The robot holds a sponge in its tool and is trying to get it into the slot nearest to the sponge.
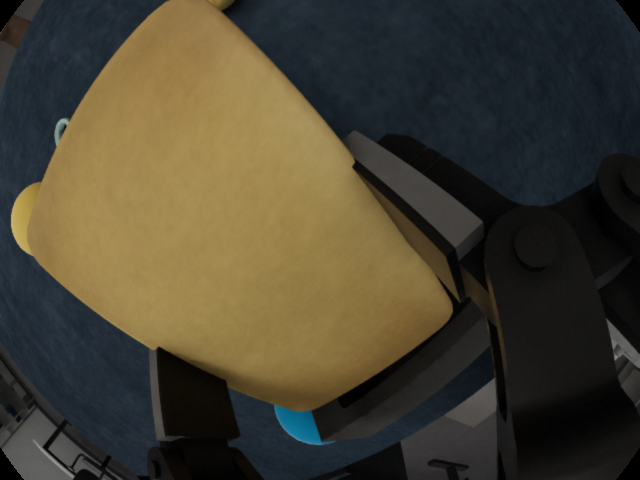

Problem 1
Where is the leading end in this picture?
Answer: [366, 346]
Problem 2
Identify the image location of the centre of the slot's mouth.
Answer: [387, 335]
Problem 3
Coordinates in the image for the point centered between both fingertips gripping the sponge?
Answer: [256, 260]
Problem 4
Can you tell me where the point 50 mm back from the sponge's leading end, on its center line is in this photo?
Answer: [270, 278]
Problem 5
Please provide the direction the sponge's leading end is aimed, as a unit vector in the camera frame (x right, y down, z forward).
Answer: [0.62, 0.61, 0.49]
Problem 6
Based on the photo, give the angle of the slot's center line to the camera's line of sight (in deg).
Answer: 36 deg
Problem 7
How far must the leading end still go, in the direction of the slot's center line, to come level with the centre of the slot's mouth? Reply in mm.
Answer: 8.6 mm
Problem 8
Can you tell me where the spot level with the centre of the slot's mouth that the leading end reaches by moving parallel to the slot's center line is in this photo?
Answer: [379, 349]
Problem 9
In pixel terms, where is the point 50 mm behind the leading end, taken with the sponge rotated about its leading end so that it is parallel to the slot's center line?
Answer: [250, 310]
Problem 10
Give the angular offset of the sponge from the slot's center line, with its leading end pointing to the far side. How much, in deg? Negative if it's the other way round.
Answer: 3
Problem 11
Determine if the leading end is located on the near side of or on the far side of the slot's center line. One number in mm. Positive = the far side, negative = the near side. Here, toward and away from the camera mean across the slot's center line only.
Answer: 2.1
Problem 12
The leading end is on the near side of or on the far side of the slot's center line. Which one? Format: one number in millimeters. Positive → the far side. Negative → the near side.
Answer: 2.1
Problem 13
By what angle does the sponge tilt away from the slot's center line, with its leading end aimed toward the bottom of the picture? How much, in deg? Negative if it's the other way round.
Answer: 12
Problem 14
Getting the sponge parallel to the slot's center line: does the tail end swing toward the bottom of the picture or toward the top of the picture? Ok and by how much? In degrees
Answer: Down, 12 deg
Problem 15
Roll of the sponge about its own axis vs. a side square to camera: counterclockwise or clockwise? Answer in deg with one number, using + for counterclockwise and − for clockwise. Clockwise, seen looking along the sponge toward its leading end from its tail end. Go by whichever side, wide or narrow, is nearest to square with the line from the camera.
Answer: -25
